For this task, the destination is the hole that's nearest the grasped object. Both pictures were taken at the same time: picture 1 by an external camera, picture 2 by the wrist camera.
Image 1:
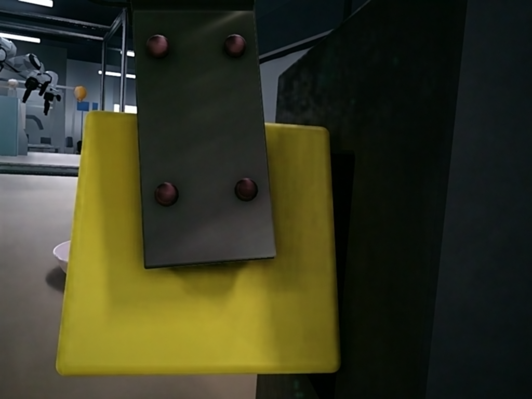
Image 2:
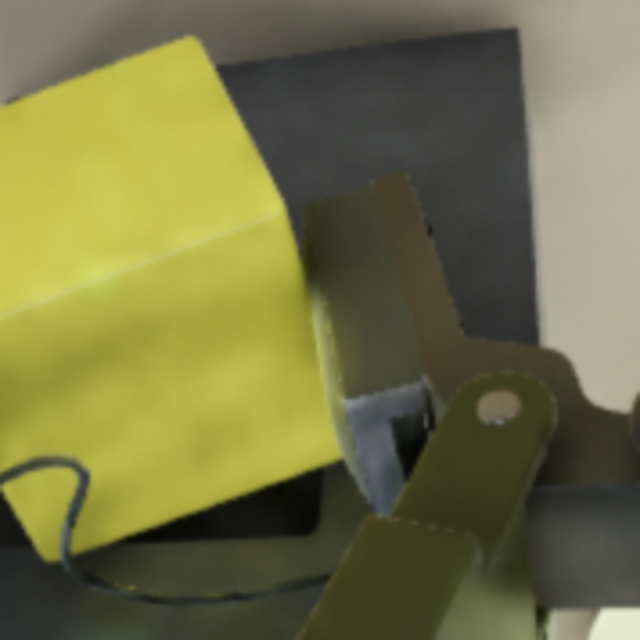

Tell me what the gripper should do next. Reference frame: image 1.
Twist the grasped object 22° clockwise, as seen from its tail end. Then push it straight in.
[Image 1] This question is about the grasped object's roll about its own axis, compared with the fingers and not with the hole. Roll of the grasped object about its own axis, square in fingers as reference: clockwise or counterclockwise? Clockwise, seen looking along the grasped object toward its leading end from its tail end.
counterclockwise
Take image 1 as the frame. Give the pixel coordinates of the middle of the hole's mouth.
[307, 258]
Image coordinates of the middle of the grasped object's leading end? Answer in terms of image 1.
[306, 259]
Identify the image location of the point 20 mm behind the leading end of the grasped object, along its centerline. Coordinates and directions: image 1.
[224, 257]
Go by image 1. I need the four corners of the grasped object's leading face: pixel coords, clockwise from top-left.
[333, 124], [345, 373], [286, 361], [284, 194]
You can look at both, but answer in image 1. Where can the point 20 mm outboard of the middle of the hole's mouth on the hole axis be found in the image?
[226, 255]
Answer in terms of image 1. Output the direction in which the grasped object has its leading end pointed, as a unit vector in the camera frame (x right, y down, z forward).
[0.99, 0.05, 0.16]
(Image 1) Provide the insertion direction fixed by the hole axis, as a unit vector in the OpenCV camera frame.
[0.98, 0.05, 0.17]
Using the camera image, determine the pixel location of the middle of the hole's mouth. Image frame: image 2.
[170, 410]
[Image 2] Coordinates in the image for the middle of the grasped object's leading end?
[166, 407]
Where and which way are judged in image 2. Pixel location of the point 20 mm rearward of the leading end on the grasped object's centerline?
[129, 319]
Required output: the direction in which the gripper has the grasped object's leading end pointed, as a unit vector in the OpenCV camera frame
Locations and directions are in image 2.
[0.27, 0.67, 0.70]
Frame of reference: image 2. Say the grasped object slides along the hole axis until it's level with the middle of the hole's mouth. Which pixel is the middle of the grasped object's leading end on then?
[167, 409]
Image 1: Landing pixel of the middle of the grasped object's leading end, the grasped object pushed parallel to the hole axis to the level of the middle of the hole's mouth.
[308, 259]
